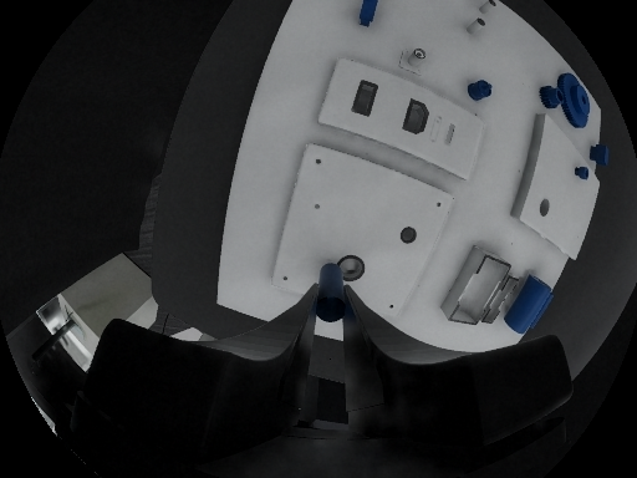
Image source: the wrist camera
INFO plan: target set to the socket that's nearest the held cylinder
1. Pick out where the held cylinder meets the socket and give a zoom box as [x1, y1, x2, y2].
[270, 210, 400, 340]
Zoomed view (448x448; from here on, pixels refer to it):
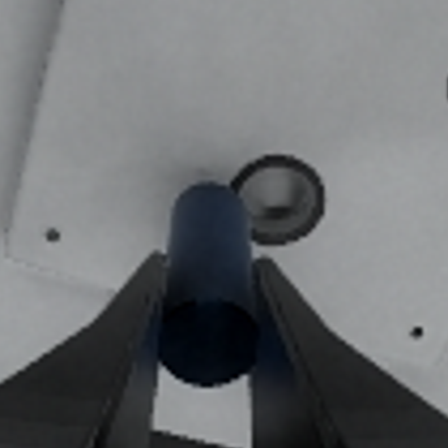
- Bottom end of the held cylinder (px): [209, 217]
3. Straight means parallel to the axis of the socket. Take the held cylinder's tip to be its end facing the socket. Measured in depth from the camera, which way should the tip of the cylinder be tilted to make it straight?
Toward the camera
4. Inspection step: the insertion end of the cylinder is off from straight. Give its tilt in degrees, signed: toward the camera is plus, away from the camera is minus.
-5°
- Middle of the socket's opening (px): [276, 202]
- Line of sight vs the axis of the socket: 28°
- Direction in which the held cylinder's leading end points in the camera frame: [0.06, -0.24, 0.97]
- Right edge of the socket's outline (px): [315, 199]
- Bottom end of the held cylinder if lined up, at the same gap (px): [278, 215]
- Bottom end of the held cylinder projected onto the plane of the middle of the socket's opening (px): [209, 204]
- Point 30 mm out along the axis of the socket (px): [288, 277]
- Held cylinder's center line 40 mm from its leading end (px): [208, 313]
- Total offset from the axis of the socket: 14.5 mm
